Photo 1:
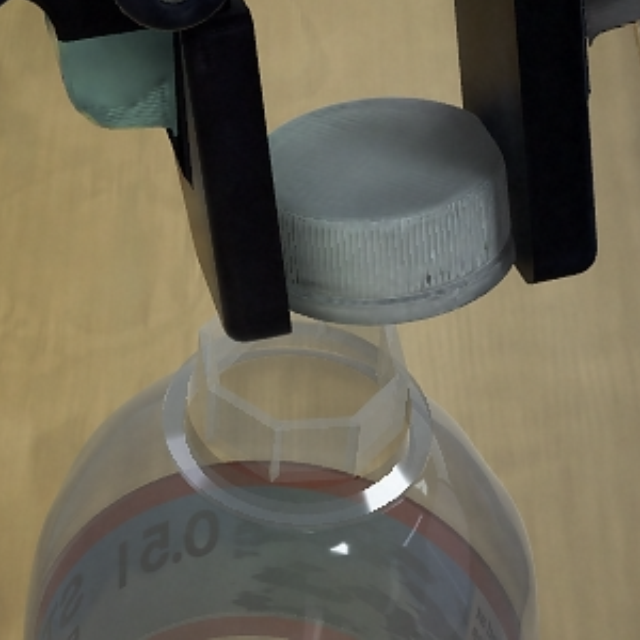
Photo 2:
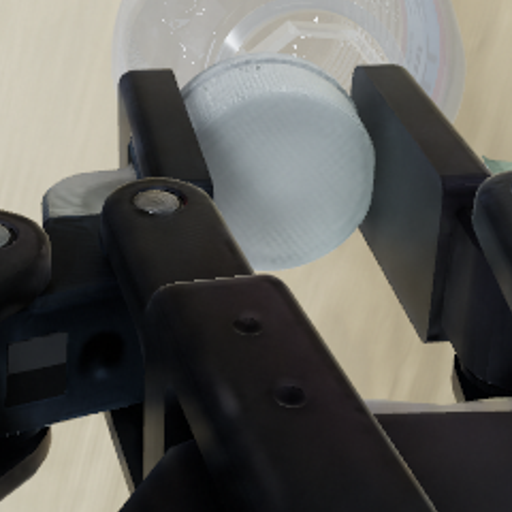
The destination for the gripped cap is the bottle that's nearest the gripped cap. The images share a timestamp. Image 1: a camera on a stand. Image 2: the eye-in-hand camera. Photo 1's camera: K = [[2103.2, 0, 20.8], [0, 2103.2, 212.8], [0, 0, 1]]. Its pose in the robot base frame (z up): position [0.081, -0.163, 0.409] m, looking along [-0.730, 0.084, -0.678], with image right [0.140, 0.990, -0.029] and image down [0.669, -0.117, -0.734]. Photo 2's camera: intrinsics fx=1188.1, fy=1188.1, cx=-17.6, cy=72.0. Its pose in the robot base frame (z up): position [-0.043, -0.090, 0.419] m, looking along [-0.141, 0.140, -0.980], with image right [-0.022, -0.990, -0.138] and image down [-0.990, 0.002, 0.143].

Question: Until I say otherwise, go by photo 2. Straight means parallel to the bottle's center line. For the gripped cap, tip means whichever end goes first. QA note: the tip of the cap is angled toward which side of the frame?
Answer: Left

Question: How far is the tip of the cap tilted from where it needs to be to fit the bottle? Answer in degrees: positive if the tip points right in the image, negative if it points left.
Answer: -6°

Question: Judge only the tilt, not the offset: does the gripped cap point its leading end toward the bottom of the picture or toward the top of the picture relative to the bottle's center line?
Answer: up

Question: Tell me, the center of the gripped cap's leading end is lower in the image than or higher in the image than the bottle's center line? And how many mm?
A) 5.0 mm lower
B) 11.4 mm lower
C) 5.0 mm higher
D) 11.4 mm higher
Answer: A

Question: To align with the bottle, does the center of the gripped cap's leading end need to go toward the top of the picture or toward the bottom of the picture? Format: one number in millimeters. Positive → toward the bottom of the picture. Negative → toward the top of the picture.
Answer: -5.0
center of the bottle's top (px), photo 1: (302, 353)
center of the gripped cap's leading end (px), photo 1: (382, 252)
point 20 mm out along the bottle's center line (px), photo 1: (314, 220)
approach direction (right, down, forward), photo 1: [0.03, 0.73, 0.68]
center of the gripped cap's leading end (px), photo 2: (257, 145)
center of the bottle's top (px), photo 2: (317, 101)
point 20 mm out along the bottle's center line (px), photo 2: (338, 127)
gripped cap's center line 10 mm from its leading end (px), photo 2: (271, 177)
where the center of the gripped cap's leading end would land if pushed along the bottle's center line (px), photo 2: (252, 133)
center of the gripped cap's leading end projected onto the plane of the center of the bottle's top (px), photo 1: (375, 312)

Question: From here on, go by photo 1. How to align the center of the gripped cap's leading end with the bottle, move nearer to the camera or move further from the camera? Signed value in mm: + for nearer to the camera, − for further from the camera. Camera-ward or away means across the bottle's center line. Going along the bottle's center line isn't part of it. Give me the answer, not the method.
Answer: 7.6

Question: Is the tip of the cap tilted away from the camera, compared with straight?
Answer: No

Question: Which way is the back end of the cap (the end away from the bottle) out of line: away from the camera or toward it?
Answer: Away from the camera
